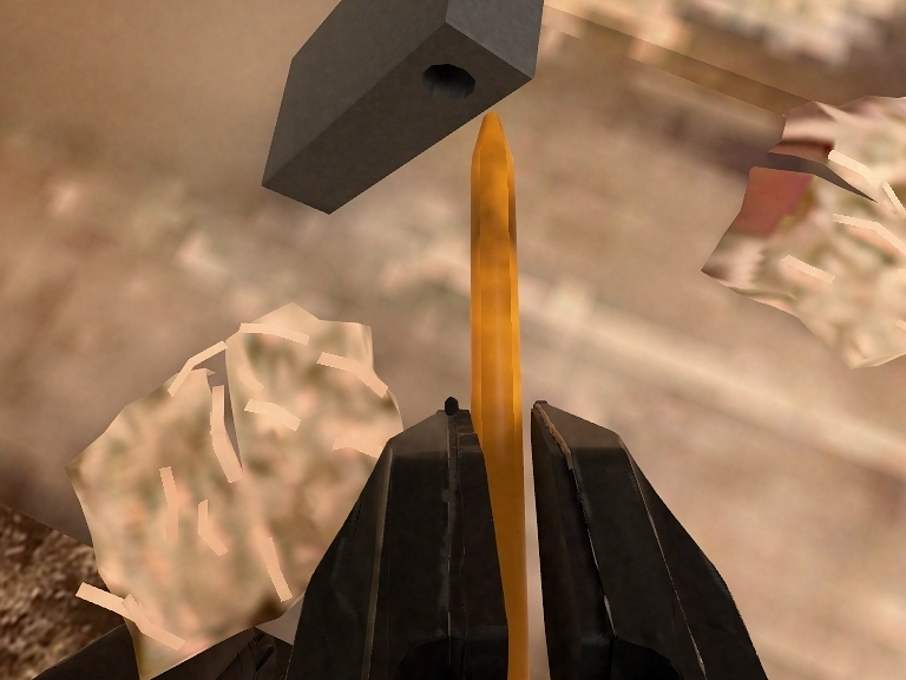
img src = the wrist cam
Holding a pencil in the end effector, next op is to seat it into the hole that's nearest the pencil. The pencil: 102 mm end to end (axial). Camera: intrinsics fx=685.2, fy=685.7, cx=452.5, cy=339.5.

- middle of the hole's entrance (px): [448, 82]
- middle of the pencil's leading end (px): [491, 114]
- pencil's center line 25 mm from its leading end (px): [493, 237]
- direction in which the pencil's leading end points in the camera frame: [0.01, -0.94, 0.34]
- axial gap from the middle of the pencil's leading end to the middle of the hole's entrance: 5.1 mm
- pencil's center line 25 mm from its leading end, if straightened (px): [473, 239]
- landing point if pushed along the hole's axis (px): [494, 91]
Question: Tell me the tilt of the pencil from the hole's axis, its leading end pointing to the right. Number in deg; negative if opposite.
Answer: -7
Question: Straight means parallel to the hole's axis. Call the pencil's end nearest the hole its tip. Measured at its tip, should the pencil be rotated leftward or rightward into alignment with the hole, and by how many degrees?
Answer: Rightward, 7°
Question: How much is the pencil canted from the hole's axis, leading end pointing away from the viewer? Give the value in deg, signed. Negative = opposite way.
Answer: 4
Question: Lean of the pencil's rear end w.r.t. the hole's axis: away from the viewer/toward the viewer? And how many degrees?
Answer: 4° toward
